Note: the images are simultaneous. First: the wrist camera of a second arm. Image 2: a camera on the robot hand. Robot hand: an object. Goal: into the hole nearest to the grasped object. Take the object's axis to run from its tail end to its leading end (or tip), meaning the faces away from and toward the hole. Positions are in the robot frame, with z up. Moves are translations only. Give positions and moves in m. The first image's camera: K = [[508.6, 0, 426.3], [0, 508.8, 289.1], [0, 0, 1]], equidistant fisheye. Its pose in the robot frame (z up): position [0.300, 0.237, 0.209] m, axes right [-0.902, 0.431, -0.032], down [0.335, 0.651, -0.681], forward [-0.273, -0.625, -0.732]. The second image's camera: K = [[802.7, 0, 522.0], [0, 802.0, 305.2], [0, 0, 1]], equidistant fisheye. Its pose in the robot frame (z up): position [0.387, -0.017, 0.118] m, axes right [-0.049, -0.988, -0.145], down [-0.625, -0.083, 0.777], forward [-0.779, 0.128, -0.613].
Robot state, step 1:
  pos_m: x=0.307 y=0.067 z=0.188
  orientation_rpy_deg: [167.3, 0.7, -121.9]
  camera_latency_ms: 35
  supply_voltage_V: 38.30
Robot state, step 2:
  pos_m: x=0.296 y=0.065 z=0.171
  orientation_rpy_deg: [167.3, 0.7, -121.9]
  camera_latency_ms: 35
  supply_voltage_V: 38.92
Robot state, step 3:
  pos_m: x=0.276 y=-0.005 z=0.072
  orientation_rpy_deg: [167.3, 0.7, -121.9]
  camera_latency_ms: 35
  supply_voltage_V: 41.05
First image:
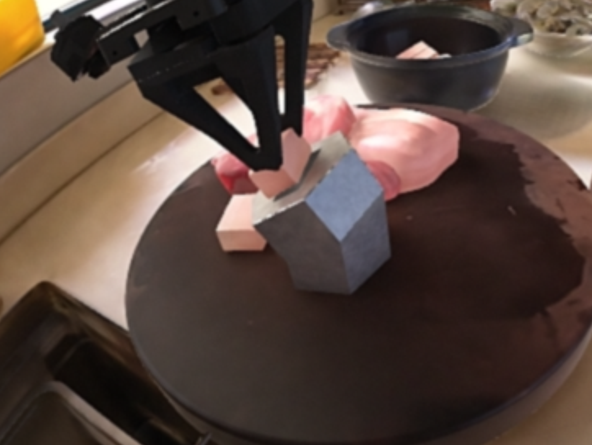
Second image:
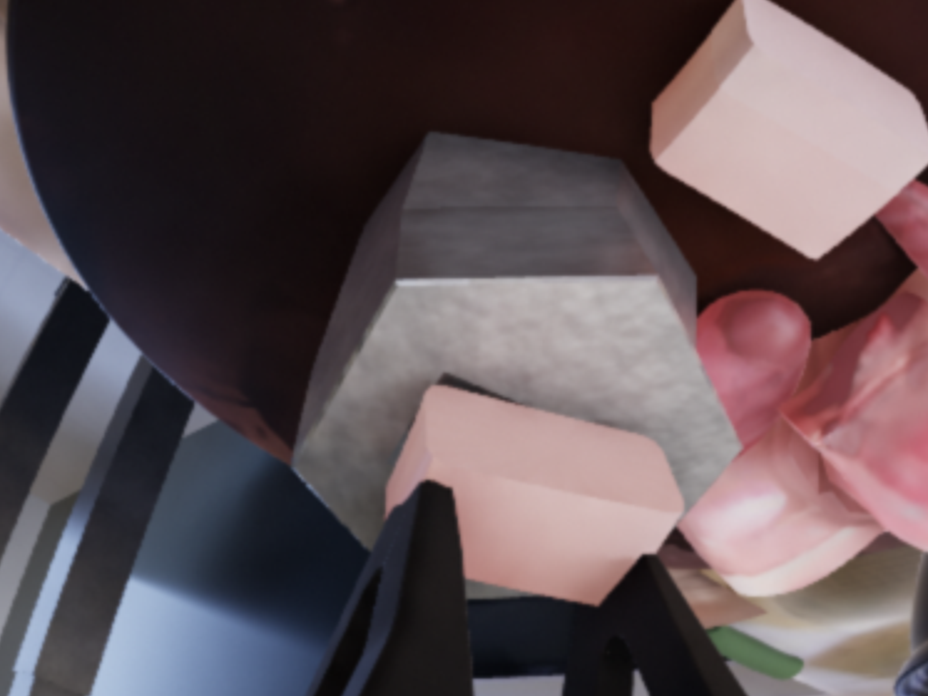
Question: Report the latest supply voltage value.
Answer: 41.05 V
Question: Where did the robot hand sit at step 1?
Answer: x=0.307 y=0.067 z=0.188
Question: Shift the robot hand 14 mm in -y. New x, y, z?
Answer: x=0.276 y=-0.019 z=0.072
